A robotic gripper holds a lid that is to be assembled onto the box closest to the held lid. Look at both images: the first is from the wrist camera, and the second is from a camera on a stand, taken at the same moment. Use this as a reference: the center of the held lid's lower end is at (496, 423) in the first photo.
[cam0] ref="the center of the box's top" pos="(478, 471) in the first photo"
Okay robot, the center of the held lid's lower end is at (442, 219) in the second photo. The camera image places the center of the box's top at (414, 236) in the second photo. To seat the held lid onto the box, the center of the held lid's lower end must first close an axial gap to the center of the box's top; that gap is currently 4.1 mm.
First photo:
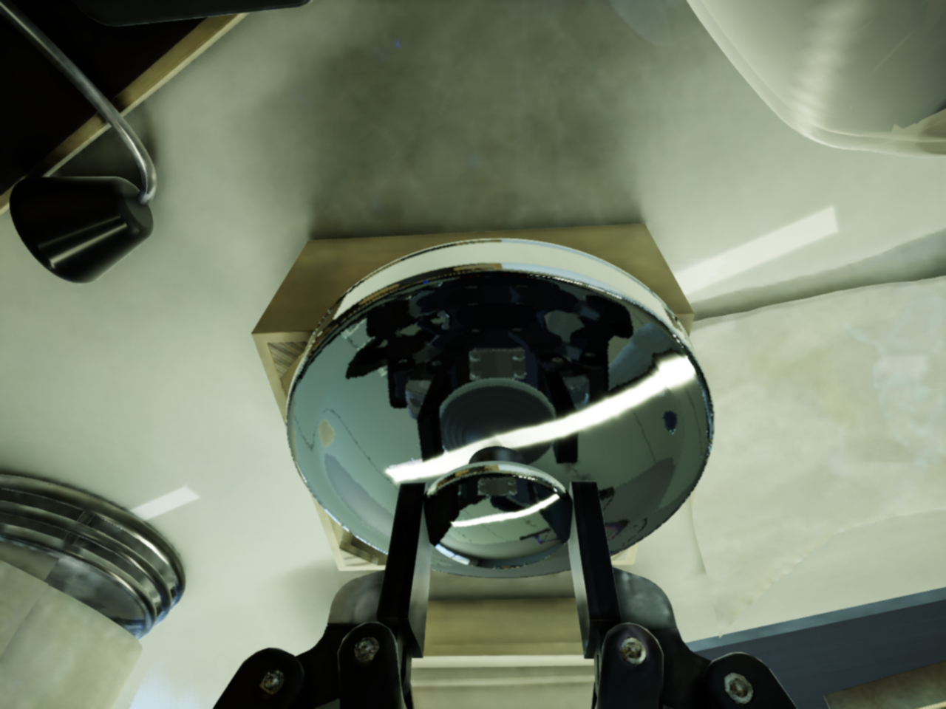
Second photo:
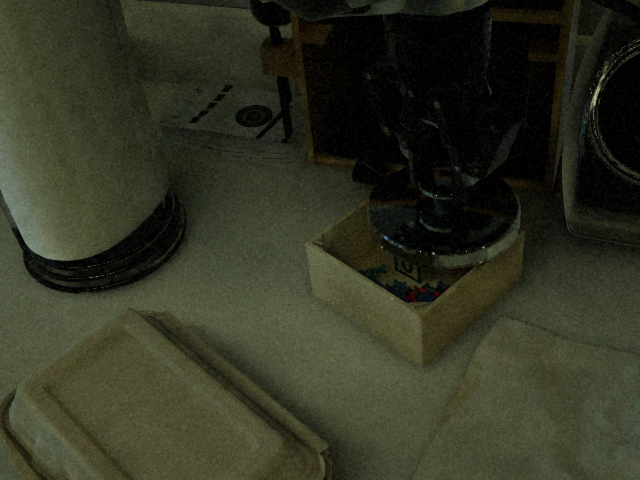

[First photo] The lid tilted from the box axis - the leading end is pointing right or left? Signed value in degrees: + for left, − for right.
-1.0
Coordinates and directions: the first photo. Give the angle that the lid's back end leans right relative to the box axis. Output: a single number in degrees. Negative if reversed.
-1.0
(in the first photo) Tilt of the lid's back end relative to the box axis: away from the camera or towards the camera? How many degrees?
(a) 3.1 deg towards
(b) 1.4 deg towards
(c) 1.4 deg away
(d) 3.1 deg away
a
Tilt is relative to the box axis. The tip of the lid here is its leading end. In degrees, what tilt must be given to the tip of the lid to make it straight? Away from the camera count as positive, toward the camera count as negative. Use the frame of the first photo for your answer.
-3.1°
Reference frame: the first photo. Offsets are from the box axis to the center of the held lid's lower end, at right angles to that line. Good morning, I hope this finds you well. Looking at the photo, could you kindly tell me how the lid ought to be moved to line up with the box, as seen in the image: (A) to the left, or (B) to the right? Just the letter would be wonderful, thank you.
A
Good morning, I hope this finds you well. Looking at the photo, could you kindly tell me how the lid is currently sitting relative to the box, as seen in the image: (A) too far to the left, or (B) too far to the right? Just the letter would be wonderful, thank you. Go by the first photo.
B
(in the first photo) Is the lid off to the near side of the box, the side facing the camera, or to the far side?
near
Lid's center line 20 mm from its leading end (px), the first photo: (496, 468)
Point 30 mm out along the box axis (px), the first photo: (477, 544)
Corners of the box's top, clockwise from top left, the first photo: (244, 331), (696, 312), (638, 567), (338, 572)
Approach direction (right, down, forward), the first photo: [0.02, -0.61, 0.79]
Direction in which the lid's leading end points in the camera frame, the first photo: [0.04, -0.56, 0.82]
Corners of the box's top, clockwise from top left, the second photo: (304, 242), (406, 168), (525, 229), (422, 318)
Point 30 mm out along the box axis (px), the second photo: (413, 209)
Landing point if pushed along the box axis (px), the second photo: (442, 222)
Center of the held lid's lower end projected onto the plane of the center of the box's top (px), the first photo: (496, 414)
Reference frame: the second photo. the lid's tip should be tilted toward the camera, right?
no
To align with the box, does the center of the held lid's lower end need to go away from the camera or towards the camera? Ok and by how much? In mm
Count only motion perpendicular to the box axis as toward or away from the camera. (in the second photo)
16.5 mm towards
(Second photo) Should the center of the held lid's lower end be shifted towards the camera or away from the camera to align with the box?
Towards
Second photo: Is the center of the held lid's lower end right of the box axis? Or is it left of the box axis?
Right
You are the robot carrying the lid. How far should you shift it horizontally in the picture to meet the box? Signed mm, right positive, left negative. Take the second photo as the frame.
-24.3 mm
